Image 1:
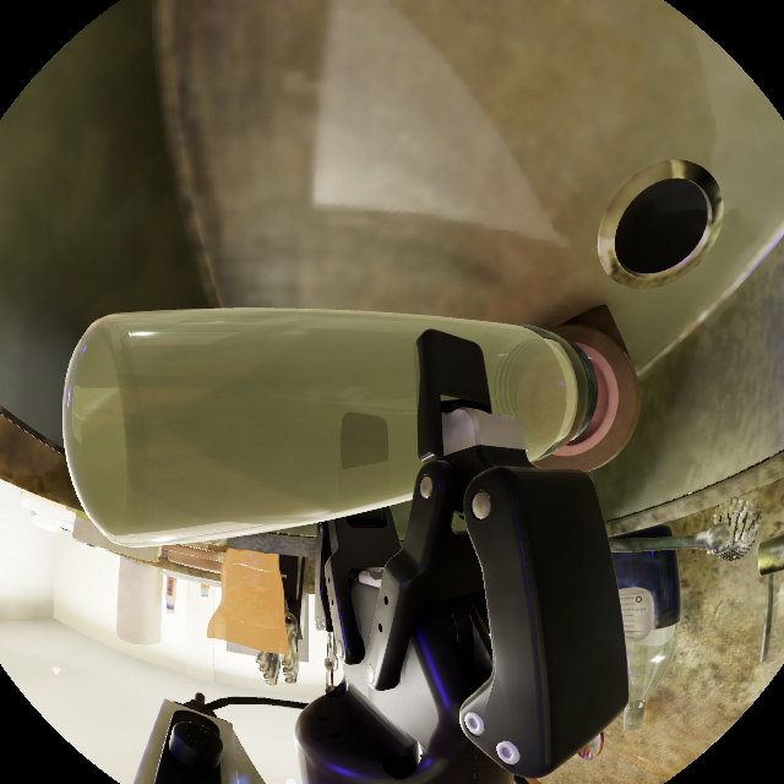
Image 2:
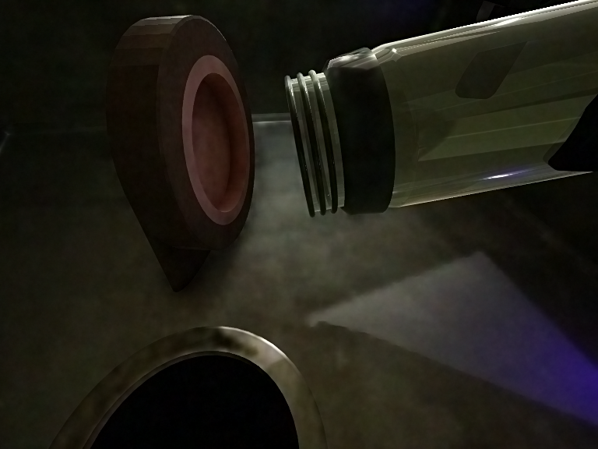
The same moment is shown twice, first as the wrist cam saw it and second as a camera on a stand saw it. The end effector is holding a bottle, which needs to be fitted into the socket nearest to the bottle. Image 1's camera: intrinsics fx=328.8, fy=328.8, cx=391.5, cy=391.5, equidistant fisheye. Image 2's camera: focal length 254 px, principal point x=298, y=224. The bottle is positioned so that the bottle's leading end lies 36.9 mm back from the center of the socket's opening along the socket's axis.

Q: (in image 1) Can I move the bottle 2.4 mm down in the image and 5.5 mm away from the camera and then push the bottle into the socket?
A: Not yet. Tilt the bottle's rear end 11.6 degrees up in the image and 5.1 degrees towards the camera, pivoting on its leading end. Then make that move, and slide it straight in.

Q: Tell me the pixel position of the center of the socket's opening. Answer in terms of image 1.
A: x=564, y=398

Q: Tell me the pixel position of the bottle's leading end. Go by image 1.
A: x=550, y=390

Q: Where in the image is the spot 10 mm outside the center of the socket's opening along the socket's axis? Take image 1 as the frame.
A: x=558, y=396

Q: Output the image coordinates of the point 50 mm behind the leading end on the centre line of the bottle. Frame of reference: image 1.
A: x=494, y=396

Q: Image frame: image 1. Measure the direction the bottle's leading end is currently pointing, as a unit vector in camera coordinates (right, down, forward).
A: [0.86, -0.06, 0.50]

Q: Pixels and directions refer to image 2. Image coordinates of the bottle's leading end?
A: x=298, y=152

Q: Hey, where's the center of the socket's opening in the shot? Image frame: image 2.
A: x=226, y=147

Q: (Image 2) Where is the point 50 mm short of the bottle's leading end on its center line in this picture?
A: x=406, y=130

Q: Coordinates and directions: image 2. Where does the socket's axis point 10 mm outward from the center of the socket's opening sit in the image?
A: x=245, y=147

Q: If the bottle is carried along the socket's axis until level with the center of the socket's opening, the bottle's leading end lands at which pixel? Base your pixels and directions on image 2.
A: x=221, y=151

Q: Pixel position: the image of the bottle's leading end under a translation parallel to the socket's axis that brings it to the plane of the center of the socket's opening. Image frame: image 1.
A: x=572, y=396

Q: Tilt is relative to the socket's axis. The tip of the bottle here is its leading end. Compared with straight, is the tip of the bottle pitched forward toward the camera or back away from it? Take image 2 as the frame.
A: The tip is pitched forward toward the camera.
